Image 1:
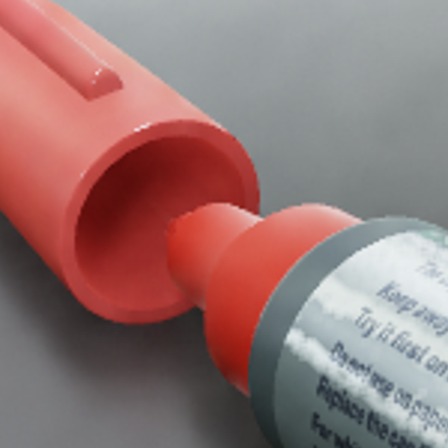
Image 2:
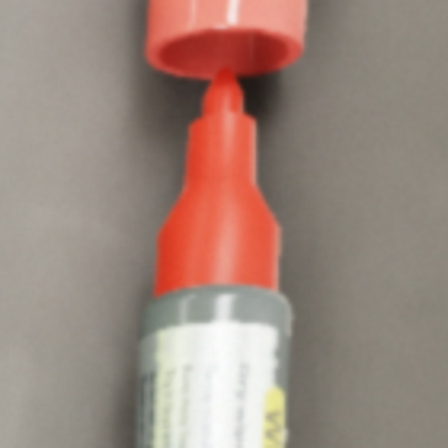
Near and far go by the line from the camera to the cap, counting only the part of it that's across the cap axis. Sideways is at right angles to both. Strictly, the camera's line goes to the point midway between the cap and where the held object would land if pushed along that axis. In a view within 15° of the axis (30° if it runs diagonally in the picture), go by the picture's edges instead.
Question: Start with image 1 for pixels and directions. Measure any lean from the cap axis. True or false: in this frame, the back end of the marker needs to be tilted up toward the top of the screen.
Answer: False
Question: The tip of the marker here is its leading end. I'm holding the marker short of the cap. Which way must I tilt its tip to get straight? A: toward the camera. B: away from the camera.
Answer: A
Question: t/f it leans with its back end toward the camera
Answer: true
